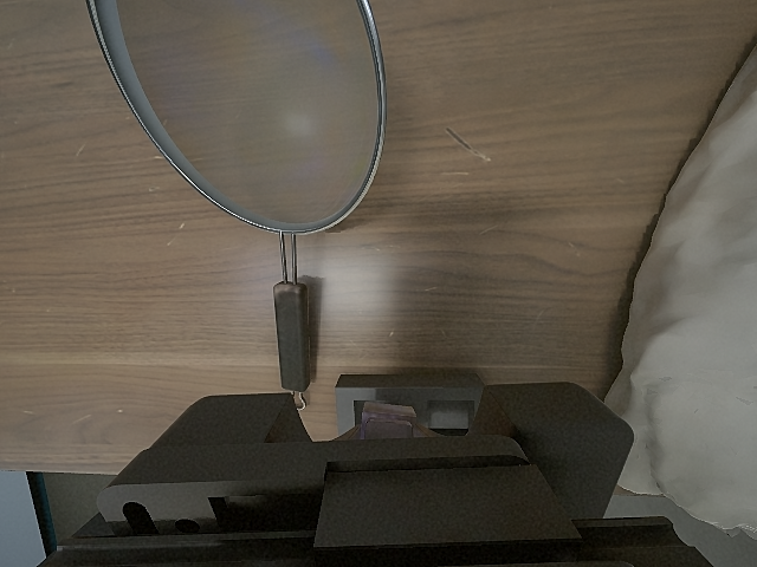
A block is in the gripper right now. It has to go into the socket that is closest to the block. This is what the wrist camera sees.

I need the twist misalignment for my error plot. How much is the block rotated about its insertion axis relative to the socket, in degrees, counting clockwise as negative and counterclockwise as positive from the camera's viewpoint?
-7°
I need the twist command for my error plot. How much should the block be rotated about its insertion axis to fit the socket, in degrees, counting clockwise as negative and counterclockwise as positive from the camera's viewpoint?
7°
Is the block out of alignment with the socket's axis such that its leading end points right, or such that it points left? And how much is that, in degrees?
Left, 1°
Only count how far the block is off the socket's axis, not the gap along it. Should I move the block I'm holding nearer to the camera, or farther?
I should move it farther.
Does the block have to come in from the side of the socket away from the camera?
No
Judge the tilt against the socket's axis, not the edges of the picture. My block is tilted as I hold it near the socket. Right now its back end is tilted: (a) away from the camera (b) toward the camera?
b
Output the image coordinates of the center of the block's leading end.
(386, 430)
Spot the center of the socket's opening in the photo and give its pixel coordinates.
(377, 421)
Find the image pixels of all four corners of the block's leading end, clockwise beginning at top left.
(364, 401), (412, 406), (409, 461), (359, 455)
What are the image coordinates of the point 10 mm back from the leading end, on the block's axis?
(386, 437)
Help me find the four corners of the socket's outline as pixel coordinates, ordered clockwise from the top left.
(353, 400), (398, 400), (400, 442), (355, 441)
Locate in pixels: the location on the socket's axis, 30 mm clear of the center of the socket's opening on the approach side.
(373, 456)
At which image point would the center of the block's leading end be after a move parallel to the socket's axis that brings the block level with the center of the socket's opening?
(387, 410)
